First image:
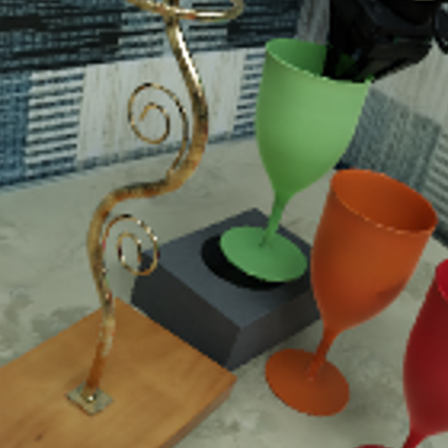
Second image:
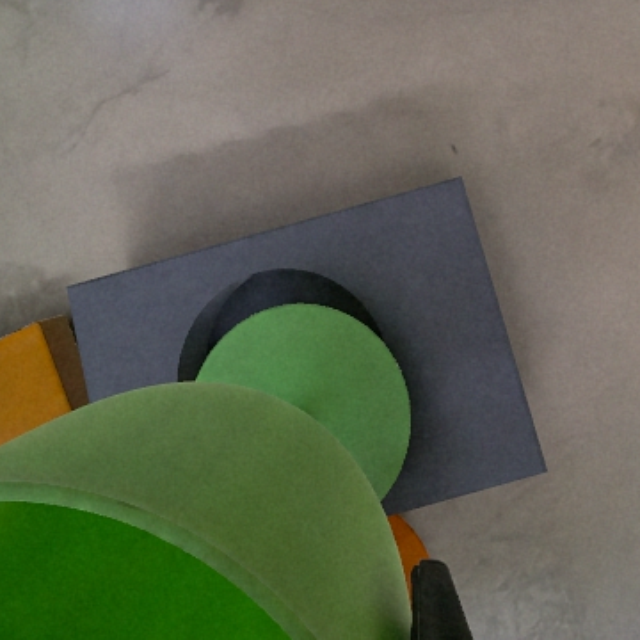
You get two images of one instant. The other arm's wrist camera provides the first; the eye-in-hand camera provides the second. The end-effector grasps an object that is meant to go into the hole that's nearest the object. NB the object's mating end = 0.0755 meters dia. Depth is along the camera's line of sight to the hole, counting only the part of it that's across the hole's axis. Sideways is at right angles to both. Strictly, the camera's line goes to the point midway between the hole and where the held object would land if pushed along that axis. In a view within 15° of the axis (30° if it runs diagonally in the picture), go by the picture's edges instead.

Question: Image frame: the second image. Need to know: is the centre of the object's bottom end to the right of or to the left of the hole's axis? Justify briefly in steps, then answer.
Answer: Leading end at (299, 417), hole at (283, 378)
Gap along the axis ≈ 12.5 mm
Pushed straight in, it lands at (305, 406)
Its miss has a component of 23.3 px right
Scale that way ≈ 2.75 px/mm
Offset = 23.3 / 2.75 = 8.5 mm
So: right
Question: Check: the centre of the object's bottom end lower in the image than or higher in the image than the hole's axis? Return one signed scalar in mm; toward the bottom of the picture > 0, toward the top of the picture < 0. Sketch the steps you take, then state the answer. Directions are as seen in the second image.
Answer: Leading end at (299, 417), hole at (283, 378)
Gap along the axis ≈ 12.5 mm
Pushed straight in, it lands at (305, 406)
Its miss has a component of 28.4 px toward the bottom of the picture
Scale that way ≈ 2.9 px/mm
Offset = 28.4 / 2.9 = 9.8 mm
So: 9.8
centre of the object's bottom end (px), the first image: (263, 254)
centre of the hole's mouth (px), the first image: (244, 261)
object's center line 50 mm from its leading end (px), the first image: (280, 200)
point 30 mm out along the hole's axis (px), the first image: (254, 230)
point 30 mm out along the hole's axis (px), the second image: (263, 401)
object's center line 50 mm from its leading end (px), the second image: (266, 474)
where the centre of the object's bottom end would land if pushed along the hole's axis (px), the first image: (258, 267)
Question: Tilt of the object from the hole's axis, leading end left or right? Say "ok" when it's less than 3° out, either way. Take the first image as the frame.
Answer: ok
